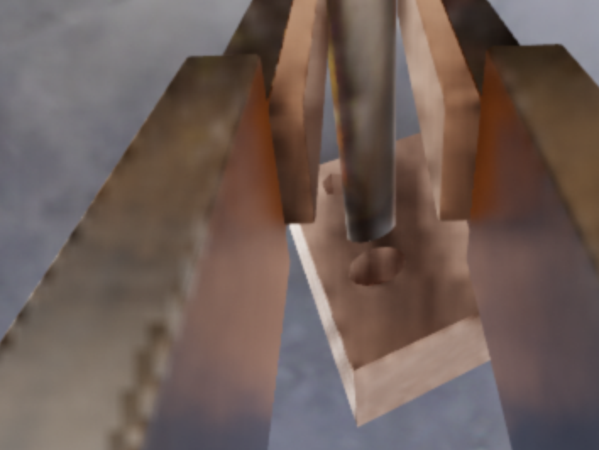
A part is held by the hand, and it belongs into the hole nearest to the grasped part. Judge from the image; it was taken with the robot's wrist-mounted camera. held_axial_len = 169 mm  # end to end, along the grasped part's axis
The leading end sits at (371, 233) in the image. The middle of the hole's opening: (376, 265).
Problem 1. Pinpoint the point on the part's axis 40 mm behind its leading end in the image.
(365, 73)
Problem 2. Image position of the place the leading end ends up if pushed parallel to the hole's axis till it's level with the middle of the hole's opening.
(372, 265)
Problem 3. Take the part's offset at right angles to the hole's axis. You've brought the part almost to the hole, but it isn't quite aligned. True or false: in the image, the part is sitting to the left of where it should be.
True
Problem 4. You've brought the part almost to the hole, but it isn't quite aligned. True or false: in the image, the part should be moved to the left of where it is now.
False
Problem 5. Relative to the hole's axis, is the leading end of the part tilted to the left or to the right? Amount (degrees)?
0°
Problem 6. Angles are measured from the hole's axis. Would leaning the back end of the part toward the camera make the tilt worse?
No
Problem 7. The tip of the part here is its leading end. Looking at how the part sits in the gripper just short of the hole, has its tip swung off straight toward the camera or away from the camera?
Its tip has swung 3° toward the camera.
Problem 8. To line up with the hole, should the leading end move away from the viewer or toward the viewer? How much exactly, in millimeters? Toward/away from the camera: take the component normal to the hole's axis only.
0 mm
